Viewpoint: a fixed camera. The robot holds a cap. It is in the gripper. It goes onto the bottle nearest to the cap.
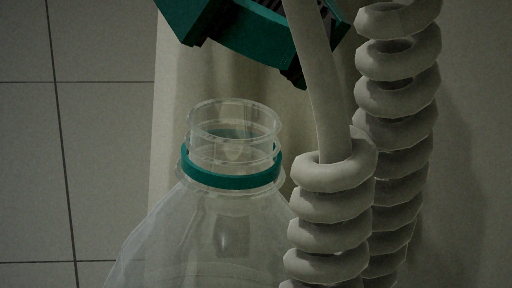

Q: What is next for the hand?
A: Swing the cap's top 21° to the left and 17° nearer to the camera, pivoting on its lower end. Move the cap 0.08 cm to the right and 0.32 cm nearer to the camera. Then push it straight on.
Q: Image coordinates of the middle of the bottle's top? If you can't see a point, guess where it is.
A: (234, 118)
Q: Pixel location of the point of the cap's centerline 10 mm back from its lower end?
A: (252, 13)
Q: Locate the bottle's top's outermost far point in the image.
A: (236, 96)
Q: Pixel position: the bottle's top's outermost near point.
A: (232, 140)
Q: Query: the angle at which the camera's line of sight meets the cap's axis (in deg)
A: 83°
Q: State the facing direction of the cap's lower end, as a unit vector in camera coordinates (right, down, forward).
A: [-0.43, 0.88, 0.17]
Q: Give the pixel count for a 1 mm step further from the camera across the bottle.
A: 1.6
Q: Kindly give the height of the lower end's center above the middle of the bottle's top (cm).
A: 2.19 cm
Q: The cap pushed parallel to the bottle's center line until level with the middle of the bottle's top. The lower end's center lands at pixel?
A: (232, 113)
